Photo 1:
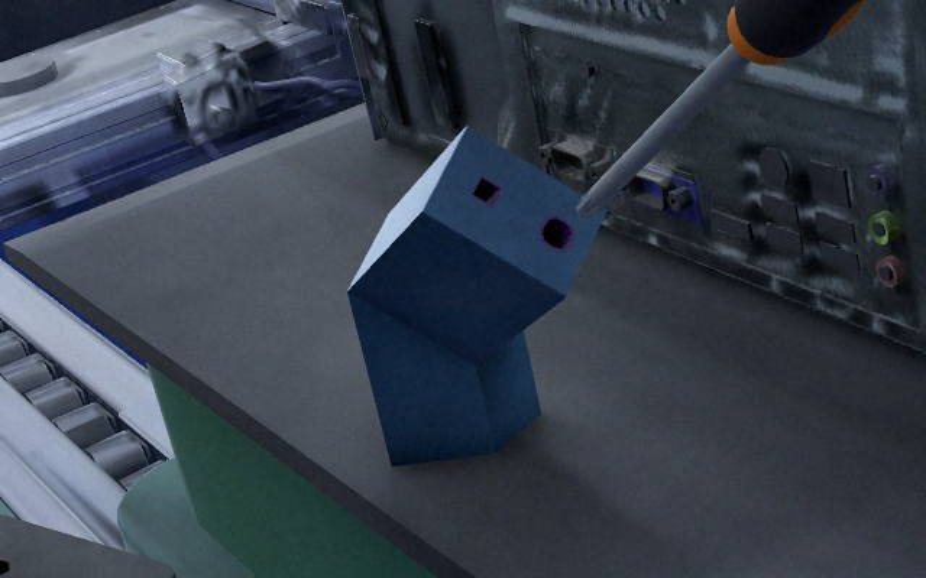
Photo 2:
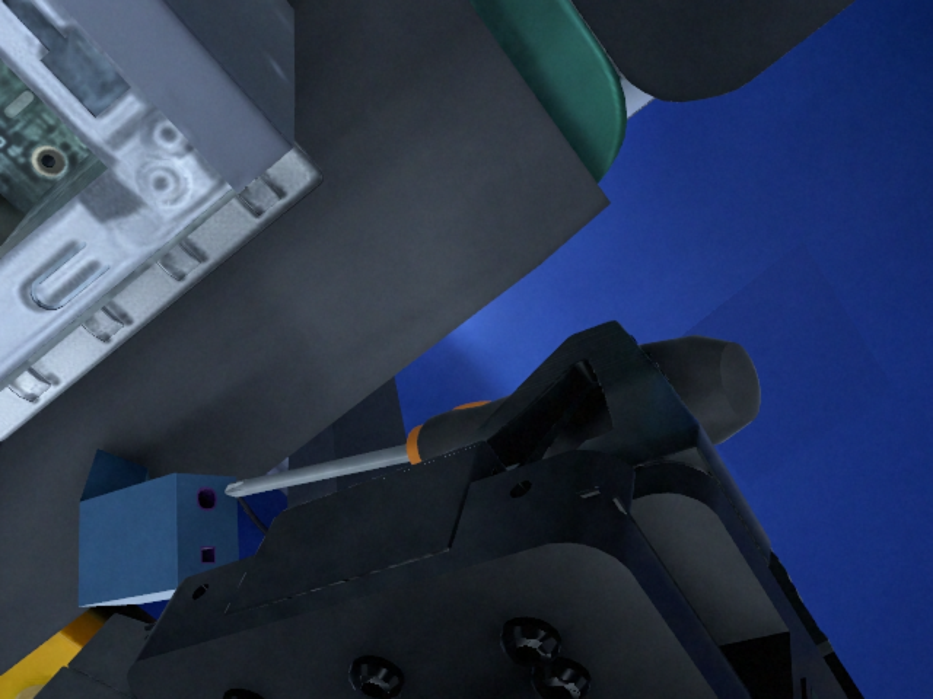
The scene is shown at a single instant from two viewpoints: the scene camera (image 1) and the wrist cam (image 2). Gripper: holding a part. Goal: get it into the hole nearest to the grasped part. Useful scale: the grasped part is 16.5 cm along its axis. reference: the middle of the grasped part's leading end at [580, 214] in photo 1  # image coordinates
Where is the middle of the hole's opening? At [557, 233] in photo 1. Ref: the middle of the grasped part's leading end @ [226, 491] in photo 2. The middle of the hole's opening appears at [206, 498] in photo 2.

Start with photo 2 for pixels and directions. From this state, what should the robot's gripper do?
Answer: It's lined up and straight, so push it straight in.
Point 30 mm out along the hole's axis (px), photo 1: [616, 182]
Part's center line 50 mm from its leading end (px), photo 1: [683, 110]
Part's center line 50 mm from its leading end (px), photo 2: [340, 467]
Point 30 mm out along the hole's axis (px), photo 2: [270, 481]
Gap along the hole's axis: 10.7 mm
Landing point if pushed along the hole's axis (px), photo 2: [204, 497]
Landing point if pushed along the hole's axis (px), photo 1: [560, 231]
